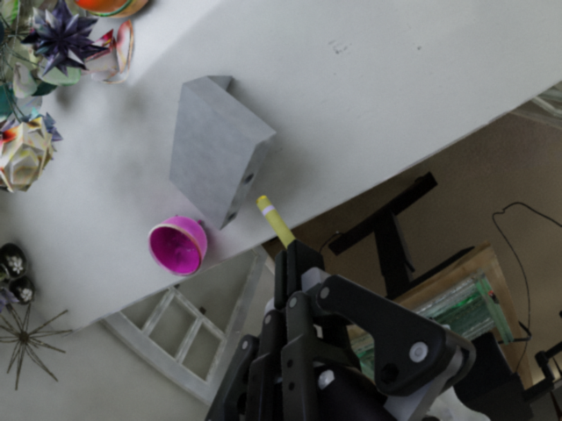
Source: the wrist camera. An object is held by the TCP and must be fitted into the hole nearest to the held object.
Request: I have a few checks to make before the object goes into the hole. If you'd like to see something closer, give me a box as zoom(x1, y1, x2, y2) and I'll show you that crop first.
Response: zoom(210, 160, 310, 260)
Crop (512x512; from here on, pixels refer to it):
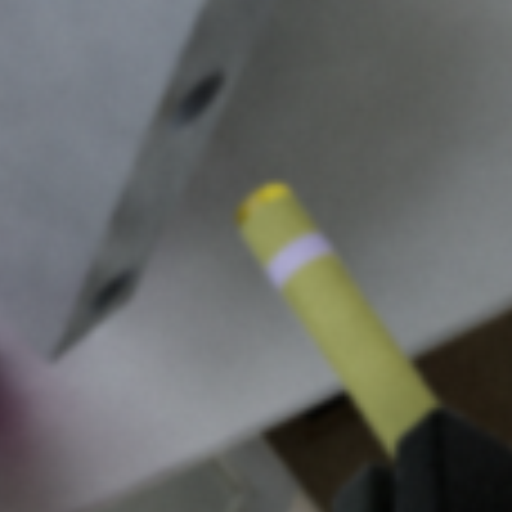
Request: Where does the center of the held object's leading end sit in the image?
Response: (259, 202)
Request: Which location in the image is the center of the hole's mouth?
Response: (196, 101)
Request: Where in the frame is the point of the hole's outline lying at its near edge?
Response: (188, 93)
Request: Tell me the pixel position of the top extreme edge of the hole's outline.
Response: (225, 70)
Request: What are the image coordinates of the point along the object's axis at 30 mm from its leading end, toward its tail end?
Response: (395, 401)
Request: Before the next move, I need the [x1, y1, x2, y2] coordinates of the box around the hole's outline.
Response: [166, 69, 225, 133]
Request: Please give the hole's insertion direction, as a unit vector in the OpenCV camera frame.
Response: [-0.73, -0.67, 0.10]
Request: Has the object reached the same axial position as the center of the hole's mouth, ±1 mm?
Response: No
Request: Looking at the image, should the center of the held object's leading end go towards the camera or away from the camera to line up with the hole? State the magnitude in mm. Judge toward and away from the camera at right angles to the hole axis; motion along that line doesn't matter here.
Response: Towards, 1.5 mm
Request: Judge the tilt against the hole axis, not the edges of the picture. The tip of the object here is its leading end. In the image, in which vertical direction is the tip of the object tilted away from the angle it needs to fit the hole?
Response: Up
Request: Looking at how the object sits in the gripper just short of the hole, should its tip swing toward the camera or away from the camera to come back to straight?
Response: Its tip should swing 12° toward the camera.
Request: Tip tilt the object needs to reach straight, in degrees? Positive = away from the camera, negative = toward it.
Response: -12°
